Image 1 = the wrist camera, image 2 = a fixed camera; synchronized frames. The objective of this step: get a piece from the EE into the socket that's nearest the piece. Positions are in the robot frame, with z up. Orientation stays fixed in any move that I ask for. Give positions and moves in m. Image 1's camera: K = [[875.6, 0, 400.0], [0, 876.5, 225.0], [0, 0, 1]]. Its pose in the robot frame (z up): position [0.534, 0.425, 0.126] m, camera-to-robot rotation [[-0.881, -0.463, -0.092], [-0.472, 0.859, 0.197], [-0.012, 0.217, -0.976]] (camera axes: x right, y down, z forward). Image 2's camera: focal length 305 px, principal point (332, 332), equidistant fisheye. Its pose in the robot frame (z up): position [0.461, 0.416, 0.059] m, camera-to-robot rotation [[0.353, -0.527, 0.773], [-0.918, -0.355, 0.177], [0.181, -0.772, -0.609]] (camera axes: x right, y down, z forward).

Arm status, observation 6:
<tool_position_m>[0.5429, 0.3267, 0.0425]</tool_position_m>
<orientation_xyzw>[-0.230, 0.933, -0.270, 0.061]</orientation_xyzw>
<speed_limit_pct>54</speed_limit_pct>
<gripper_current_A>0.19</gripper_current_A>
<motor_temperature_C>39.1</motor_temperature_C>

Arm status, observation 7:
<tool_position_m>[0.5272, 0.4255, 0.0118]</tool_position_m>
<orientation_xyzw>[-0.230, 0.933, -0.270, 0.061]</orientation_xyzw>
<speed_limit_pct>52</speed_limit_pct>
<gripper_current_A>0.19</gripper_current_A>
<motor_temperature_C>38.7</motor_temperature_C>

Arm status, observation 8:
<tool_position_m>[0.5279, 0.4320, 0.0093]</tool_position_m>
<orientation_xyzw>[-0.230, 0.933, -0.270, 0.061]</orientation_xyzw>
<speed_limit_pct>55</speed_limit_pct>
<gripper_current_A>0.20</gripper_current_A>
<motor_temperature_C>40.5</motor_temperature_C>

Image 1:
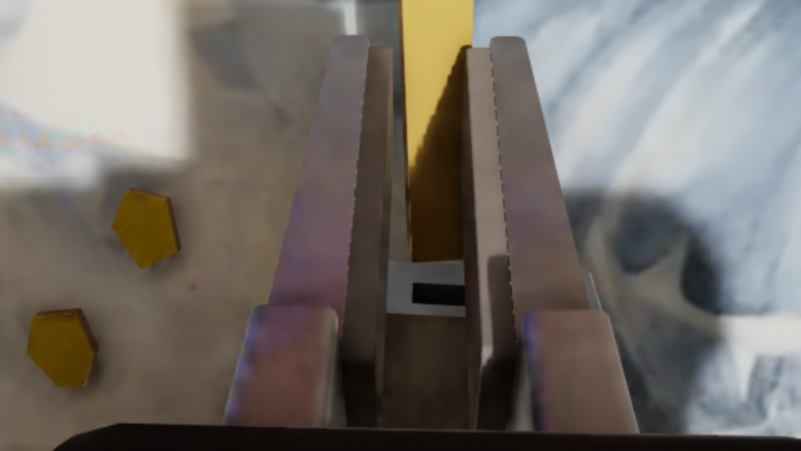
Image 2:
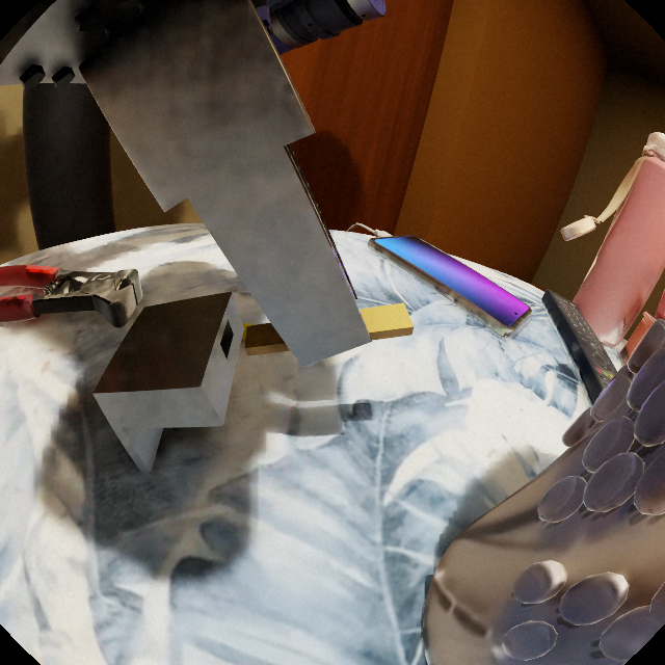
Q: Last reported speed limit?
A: 55%
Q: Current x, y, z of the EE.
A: [0.5279, 0.4320, 0.0093]
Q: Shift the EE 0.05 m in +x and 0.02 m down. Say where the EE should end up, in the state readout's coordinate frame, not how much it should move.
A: [0.5779, 0.4320, -0.0107]
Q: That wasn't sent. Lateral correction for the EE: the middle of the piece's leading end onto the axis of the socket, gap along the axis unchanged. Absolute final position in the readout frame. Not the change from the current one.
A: [0.5256, 0.4319, 0.0124]
